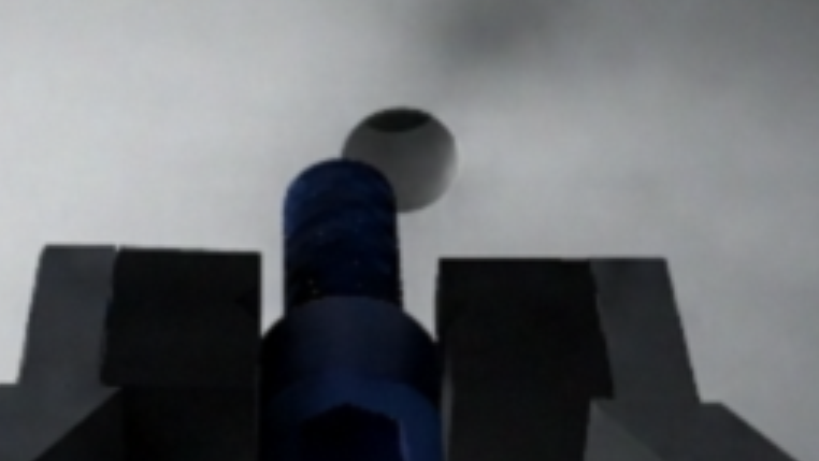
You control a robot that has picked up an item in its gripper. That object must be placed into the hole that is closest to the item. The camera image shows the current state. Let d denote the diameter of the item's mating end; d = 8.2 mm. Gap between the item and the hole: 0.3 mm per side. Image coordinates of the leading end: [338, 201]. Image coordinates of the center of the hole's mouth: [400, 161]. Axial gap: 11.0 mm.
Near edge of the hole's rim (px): [398, 109]
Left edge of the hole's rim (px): [342, 164]
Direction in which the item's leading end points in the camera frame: [0.06, -0.58, 0.81]
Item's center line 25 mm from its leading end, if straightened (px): [343, 383]
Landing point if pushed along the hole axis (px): [337, 135]
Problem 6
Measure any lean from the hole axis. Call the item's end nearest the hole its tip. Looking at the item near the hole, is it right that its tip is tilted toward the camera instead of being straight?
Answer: Yes
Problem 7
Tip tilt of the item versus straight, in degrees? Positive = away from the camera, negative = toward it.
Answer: -6°
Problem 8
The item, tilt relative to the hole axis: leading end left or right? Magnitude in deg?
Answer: 0 degrees
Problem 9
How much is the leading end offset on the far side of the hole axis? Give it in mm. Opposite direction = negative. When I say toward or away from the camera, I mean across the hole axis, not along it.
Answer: -2.6
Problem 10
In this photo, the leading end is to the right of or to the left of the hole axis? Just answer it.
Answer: Left
